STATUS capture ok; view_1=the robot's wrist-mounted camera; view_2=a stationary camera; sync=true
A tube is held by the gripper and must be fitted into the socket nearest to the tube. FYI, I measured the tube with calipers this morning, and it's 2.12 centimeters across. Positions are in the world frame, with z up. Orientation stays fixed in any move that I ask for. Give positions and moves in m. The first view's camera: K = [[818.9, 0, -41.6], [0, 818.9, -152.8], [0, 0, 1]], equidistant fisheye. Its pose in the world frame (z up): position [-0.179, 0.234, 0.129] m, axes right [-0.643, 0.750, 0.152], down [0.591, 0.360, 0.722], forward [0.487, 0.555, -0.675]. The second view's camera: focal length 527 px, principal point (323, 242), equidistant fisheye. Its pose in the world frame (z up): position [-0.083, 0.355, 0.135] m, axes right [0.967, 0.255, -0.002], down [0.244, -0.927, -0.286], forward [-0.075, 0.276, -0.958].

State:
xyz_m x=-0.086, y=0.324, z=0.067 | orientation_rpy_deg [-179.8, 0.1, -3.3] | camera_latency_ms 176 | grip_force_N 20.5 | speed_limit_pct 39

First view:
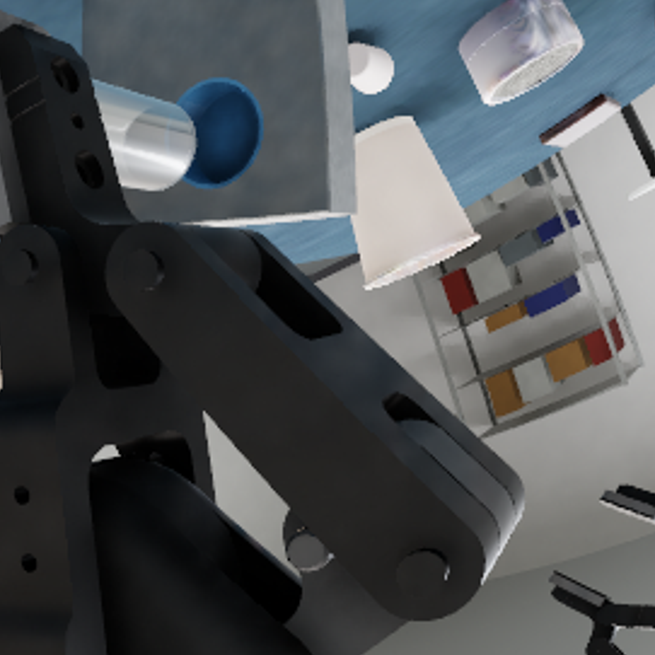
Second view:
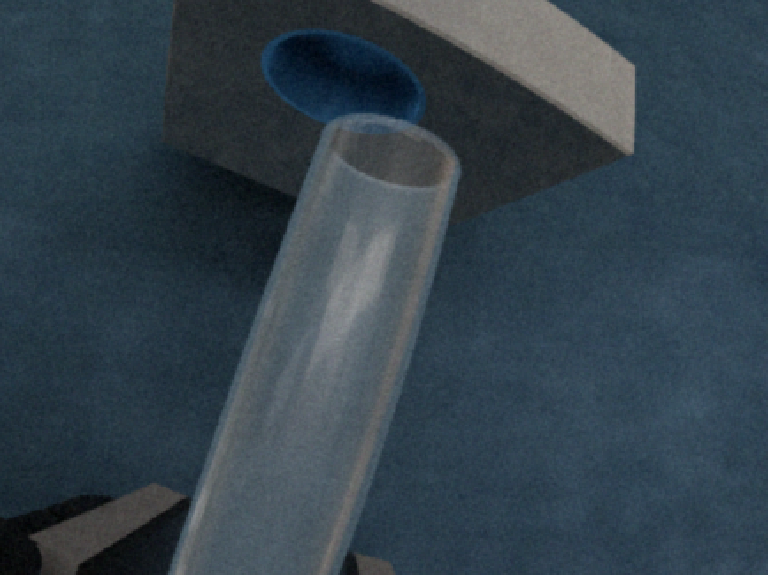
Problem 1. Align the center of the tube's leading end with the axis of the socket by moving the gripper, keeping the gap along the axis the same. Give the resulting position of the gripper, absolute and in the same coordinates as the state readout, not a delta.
x=-0.096, y=0.325, z=0.067
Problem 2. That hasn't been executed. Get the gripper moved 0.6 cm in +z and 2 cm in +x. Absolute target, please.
x=-0.066, y=0.324, z=0.073
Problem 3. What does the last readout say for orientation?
[-179.8, 0.1, -3.3]
